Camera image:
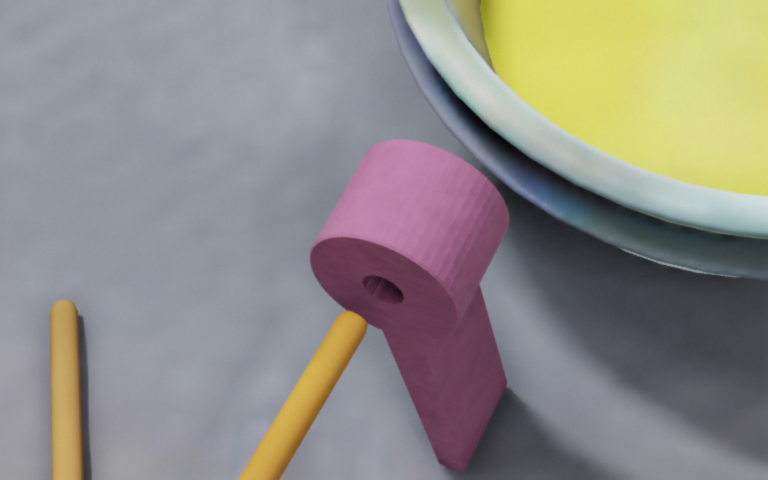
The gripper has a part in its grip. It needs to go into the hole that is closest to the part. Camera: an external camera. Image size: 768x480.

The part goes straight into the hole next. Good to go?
No. Tilt the part's back end 2° right and 9° towards the camera, pivoting on its leading end. Shift the part 2.0 mm right. Then slide it straight in.
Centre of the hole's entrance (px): (383, 289)
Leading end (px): (356, 318)
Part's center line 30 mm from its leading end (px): (277, 447)
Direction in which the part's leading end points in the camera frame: [0.49, -0.80, 0.34]
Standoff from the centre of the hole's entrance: 8.4 mm
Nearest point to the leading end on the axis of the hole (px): (365, 323)
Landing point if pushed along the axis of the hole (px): (374, 284)
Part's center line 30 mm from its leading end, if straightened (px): (287, 443)
